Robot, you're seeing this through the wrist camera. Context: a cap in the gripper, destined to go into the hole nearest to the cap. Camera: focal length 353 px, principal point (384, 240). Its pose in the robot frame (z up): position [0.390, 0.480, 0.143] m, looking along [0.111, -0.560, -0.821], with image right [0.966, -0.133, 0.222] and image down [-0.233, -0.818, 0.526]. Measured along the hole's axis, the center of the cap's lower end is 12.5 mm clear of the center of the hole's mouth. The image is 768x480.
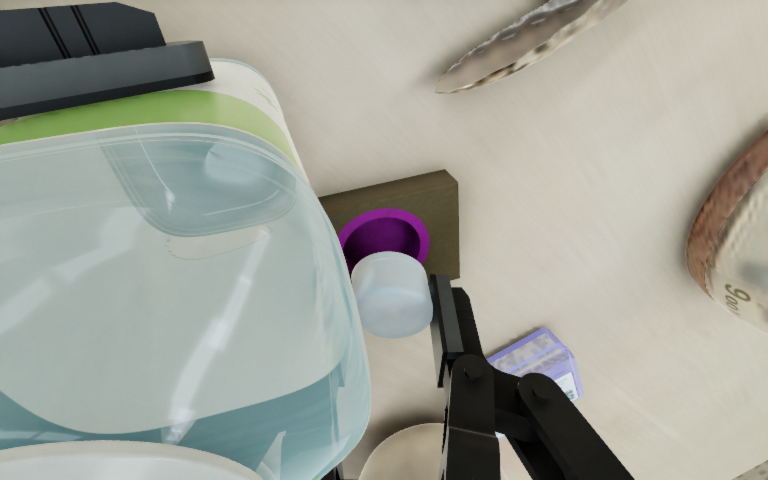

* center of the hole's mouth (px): (382, 251)
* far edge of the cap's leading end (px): (398, 302)
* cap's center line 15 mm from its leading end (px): (388, 306)
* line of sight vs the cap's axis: 47°
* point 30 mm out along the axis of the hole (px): (399, 295)
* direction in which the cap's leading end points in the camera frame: [0.02, -0.65, 0.76]
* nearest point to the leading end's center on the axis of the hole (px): (388, 267)
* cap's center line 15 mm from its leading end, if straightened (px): (397, 302)
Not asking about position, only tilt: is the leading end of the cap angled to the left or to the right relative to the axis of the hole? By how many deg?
15° right
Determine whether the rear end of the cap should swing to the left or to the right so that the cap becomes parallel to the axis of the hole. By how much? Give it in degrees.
15° right
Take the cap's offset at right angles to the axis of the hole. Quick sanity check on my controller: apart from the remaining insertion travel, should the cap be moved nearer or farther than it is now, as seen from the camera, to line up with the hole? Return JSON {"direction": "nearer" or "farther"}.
{"direction": "nearer"}
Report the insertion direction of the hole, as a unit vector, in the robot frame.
[0.00, 0.00, -1.00]
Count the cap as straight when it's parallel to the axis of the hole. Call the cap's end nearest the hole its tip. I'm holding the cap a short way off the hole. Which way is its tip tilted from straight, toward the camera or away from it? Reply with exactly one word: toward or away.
toward
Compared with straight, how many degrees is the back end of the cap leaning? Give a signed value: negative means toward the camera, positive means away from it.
+3°
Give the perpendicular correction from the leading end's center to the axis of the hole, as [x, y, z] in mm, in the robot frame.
[0.7, 5.7, 0.0]
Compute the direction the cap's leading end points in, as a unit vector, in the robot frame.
[0.25, 0.10, -0.96]
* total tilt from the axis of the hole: 16°
